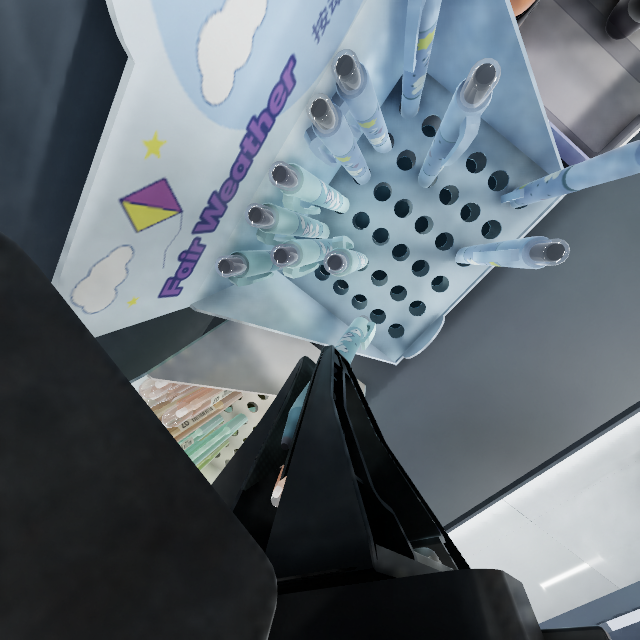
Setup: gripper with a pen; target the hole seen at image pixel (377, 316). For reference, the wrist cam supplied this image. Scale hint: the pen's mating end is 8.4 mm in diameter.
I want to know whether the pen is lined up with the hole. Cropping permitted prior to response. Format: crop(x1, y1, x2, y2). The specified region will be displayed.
crop(310, 270, 410, 370)
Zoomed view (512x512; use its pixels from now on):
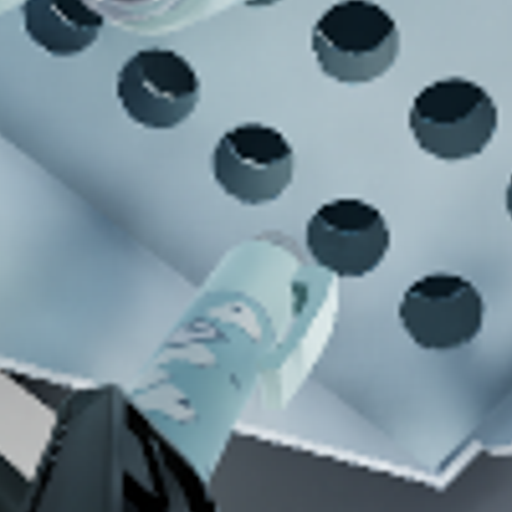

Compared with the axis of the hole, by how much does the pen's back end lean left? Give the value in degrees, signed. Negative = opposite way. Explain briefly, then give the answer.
Leading end at (275, 258)
50 mm back along its center line: (202, 373)
If it were straight, that would be at (243, 410)
The difference has a component of 45.1 px left
At about 9.47 px/mm, that's 45.1 / 9.47 = 4.8 mm
Its back end leans asin(4.8 / 50) = 6° that way, so its leading end points right
So: 6

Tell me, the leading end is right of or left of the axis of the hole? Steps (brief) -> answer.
Leading end at (275, 258), hole at (347, 238)
Gap along the axis ≈ 11.8 mm
Pushed straight in, it lands at (280, 232)
Its miss has a component of 66.7 px left
Scale that way ≈ 7.13 px/mm
Offset = 66.7 / 7.13 = 9.4 mm
So: left

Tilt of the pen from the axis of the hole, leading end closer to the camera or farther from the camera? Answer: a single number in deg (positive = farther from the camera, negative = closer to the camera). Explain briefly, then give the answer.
Leading end at (275, 258)
50 mm back along its center line: (202, 373)
If it were straight, that would be at (243, 410)
The difference has a component of 28.7 px closer to the camera
At about 8.6 px/mm, that's 28.7 / 8.6 = 3.3 mm
Its back end leans asin(3.3 / 50) = 4° that way, so its leading end points farther from the camera
So: 4

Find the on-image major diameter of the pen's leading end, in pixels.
61 px

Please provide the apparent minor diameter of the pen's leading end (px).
58 px

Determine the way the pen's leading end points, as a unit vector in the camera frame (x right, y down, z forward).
[0.29, -0.24, 0.93]
